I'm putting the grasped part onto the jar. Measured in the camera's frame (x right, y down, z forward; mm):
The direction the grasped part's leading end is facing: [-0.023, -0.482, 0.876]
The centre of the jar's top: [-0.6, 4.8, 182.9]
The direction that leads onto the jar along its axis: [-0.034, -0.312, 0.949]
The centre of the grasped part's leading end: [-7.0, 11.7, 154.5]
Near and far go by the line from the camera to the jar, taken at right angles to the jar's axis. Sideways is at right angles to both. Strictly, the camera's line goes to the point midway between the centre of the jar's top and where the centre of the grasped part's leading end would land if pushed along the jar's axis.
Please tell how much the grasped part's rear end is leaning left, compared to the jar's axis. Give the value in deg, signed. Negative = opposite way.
1
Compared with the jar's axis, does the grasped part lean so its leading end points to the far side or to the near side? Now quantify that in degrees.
11° to the near side
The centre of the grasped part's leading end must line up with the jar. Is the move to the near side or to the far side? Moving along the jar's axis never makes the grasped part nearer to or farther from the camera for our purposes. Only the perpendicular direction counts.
far side
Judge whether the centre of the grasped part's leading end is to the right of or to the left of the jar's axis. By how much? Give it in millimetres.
7.3 mm left
